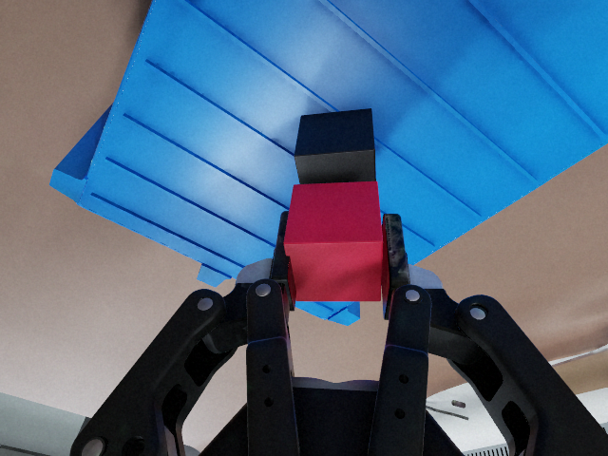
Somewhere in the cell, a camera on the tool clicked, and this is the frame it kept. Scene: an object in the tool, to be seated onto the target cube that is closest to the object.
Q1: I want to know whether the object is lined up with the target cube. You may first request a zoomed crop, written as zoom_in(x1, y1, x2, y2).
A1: zoom_in(230, 140, 410, 320)
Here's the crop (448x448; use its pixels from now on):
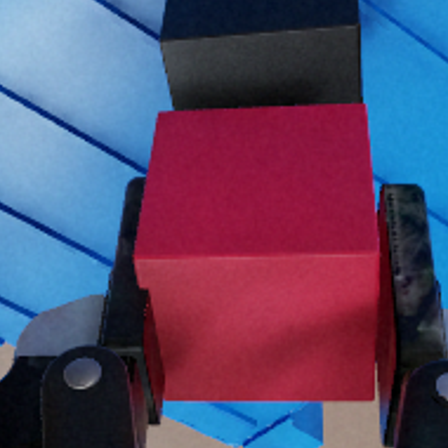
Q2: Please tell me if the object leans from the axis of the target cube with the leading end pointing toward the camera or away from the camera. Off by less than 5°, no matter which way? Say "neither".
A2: neither
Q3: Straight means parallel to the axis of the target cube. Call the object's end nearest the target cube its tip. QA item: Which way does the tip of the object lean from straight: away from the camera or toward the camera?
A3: The tip leans 2° away from the camera.
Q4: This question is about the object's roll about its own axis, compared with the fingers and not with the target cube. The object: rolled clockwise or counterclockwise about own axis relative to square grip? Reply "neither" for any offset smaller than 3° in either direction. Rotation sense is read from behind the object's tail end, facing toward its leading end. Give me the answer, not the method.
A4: neither
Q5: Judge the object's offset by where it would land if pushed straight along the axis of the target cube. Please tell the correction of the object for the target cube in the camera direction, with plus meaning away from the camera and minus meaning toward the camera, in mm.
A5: -6 mm
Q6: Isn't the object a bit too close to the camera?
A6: No
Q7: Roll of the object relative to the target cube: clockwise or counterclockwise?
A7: Clockwise
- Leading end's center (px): (266, 184)
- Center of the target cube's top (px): (267, 110)
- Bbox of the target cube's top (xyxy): [156, 22, 366, 185]
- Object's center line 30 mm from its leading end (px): (262, 309)
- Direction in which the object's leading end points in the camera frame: [0.08, -0.69, 0.72]
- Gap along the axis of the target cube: 14 mm
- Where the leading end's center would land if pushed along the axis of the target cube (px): (267, 135)
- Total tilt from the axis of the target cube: 2°
